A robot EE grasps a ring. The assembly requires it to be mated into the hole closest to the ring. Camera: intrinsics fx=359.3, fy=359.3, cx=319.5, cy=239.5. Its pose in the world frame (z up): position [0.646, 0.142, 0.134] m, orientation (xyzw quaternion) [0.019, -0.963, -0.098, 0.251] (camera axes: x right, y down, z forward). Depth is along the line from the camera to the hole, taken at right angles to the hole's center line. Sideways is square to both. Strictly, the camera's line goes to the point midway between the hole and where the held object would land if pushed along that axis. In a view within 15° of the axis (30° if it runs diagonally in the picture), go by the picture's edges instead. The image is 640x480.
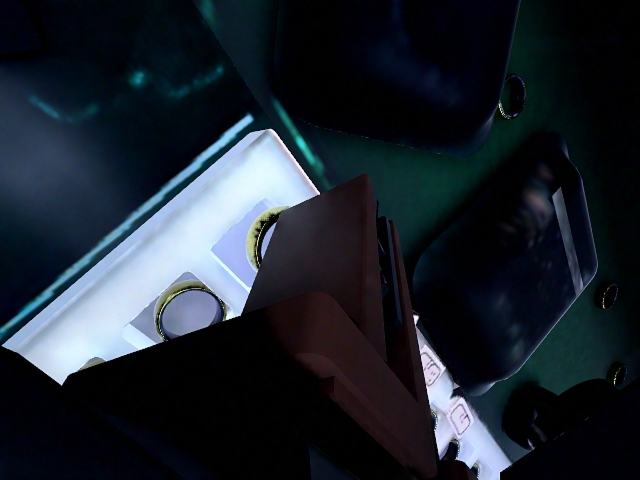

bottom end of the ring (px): (280, 242)
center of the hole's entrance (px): (264, 249)
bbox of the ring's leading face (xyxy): [244, 204, 313, 278]
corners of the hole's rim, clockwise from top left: (207, 250), (268, 194), (312, 249), (260, 302)
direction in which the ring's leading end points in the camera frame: [-0.55, -0.23, 0.81]
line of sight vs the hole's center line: 24°
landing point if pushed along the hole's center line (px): (263, 233)

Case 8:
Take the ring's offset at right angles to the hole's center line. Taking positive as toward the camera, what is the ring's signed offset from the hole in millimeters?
+3.6 mm

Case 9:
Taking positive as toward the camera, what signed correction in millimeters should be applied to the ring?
-3.6 mm

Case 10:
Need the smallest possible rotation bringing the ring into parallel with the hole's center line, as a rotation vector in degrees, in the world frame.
[2, 5, 0]

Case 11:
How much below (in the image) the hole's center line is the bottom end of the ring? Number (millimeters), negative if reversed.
-4.8

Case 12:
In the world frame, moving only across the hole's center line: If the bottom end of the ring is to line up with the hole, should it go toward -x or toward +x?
-x

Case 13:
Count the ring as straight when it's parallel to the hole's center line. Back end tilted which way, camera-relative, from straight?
Away from the camera.

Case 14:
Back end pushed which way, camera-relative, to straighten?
Toward the camera.

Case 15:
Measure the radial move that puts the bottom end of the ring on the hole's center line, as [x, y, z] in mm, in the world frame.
[-0.8, 5.9, 0.0]

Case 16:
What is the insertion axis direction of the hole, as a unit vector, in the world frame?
[0.00, 0.00, -1.00]

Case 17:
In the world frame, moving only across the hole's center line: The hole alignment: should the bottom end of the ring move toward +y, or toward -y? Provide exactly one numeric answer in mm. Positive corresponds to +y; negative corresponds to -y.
5.9
